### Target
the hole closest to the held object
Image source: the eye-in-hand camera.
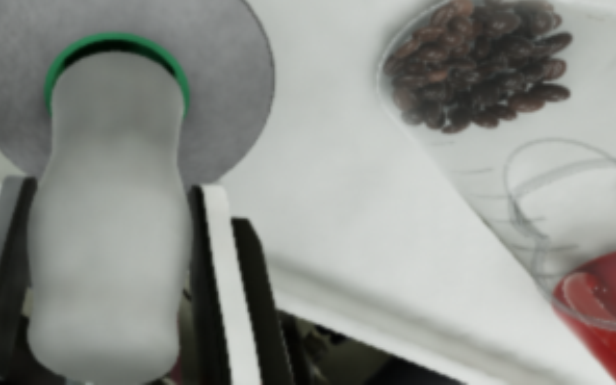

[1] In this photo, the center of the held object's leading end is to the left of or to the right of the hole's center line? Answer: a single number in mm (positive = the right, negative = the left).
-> 0.7

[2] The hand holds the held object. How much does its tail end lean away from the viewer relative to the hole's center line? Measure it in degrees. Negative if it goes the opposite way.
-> 6

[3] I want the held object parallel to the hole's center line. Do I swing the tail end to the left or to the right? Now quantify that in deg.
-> 1° left
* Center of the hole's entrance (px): [115, 99]
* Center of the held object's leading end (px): [116, 106]
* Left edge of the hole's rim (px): [51, 92]
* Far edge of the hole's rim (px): [110, 149]
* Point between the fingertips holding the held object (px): [111, 188]
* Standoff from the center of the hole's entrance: 3.9 mm
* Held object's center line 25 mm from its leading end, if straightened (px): [112, 157]
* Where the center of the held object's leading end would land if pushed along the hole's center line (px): [117, 100]
